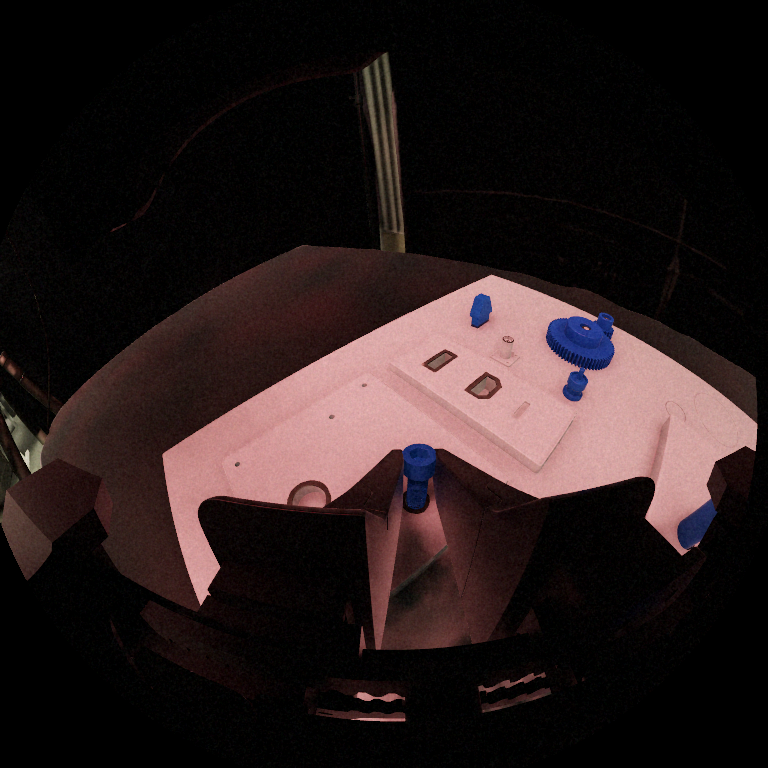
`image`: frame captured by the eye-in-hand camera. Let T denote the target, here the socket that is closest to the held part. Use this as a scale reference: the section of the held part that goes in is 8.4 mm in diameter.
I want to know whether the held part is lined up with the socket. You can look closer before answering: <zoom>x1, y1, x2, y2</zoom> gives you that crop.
<zoom>350, 440, 450, 540</zoom>
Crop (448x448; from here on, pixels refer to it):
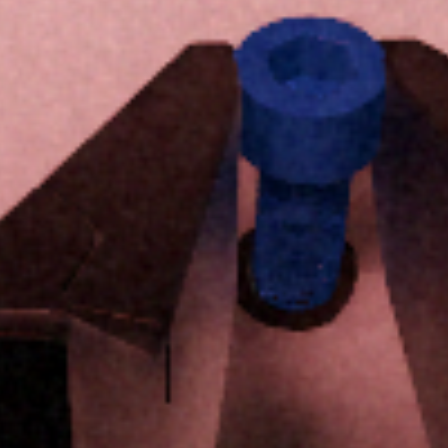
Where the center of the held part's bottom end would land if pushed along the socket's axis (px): (295, 286)
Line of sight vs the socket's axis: 23.4 deg
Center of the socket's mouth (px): (292, 271)
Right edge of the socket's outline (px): (338, 269)
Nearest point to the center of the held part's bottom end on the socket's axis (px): (292, 262)
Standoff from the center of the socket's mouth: 2.2 mm
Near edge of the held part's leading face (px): (296, 311)
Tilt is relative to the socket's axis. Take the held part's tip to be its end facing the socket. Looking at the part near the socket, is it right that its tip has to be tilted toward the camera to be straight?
No
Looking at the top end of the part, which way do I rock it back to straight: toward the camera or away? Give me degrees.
Toward the camera, 15.4°
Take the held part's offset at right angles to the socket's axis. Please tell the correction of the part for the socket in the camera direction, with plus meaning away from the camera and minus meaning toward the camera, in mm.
+1.6 mm
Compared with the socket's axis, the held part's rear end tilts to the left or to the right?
Right
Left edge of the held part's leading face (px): (251, 277)
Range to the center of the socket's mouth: 12.7 cm
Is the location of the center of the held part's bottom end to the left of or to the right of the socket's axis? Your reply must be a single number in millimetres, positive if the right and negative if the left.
0.2
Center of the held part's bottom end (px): (295, 277)
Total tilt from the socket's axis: 15.8 deg
